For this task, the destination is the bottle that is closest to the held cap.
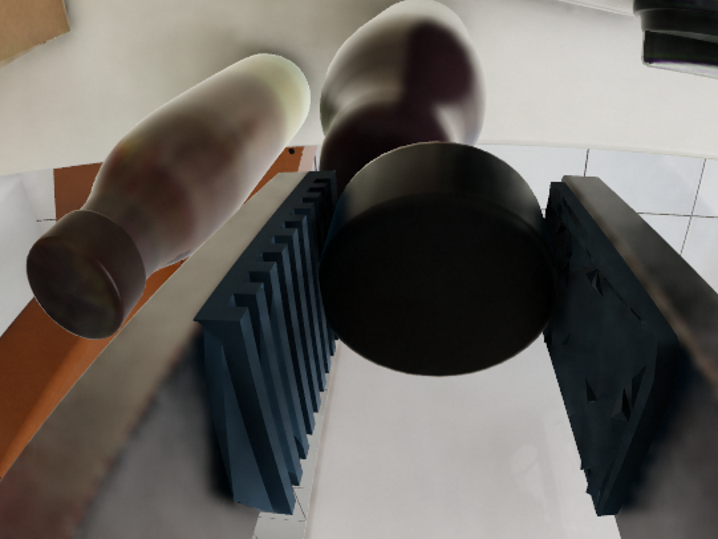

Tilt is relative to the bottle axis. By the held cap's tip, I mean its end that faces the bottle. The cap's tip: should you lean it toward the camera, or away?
away

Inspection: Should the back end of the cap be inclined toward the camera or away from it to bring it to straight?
The back end should be inclined 6° toward the camera.

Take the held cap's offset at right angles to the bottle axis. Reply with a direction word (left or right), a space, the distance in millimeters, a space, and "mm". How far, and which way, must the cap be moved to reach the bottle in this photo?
left 9.8 mm
